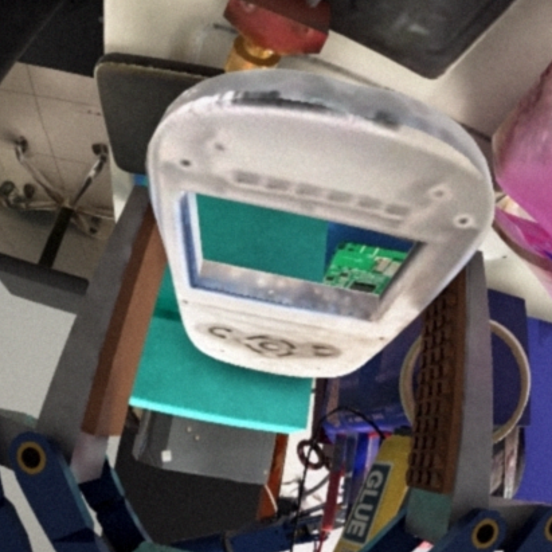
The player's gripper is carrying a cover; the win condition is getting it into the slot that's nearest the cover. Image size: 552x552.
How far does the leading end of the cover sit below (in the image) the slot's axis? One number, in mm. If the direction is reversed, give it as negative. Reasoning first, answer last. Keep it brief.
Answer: Leading end at [270, 362], slot at [208, 312]
Gap along the axis ≈ 4.1 mm
Pushed straight in, it lands at [269, 364]
Its miss has a component of 50.2 px down in the image
Scale that way ≈ 2.28 px/mm
Offset = 50.2 / 2.28 = 22.0 mm
Answer: 22.0
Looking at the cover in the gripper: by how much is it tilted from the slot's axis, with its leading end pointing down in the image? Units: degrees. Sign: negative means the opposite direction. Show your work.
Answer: Leading end at [270, 362]
50 mm back along its center line: [286, 314]
If it were straight, that would be at [288, 329]
The difference has a component of 15.6 px up in the image
At about 3.18 px/mm, that's 15.6 / 3.18 = 4.9 mm
Its tail end leans asin(4.9 / 50) = 6° that way, so its leading end points down in the image
Answer: 6
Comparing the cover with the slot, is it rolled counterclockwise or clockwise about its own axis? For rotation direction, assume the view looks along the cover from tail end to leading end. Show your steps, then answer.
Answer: Across its leading end, its midline runs from [239, 356] to [300, 367]
Matched to the slot, that would run from [239, 357] to [301, 366]
So it's rolled about 2° clockwise
Answer: clockwise
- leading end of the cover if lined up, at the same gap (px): [208, 309]
